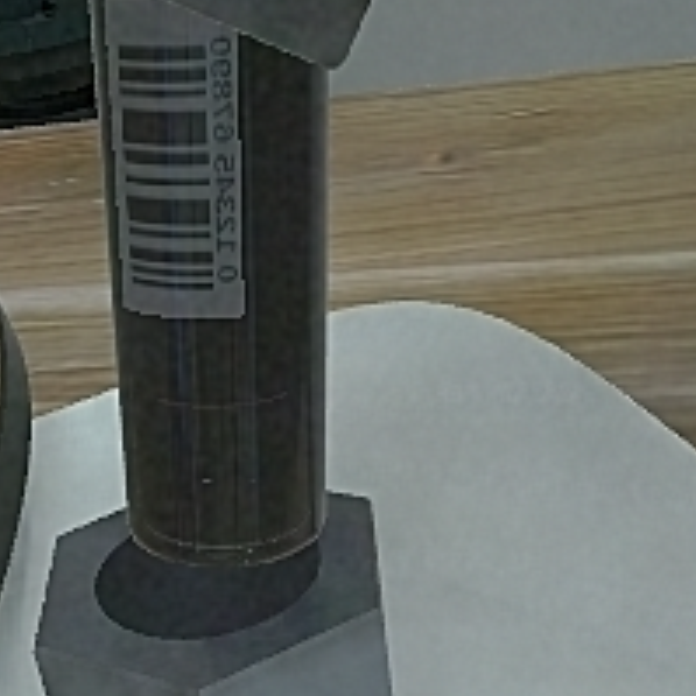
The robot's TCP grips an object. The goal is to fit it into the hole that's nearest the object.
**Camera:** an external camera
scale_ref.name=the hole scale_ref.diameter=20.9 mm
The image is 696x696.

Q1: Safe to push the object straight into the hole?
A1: Not yet. Swing the object's rear end 7.7° to the left and 7.1° toward the viewer, pivoting on its lower end. Shift the object 2.5 mm to the left and 2.9 mm toward the viewer. Then guide it straight in.
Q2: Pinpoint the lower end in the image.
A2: (226, 529)
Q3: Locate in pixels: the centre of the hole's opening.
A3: (206, 569)
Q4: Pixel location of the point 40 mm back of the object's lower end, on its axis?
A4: (211, 71)
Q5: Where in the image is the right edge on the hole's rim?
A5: (319, 547)
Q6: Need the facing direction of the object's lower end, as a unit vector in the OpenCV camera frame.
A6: [0.07, 0.87, 0.48]
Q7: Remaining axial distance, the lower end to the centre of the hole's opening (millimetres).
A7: 2.0 mm
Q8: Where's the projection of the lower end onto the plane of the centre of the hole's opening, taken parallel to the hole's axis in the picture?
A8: (229, 547)
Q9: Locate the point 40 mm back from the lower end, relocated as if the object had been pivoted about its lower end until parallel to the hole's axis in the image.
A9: (147, 96)
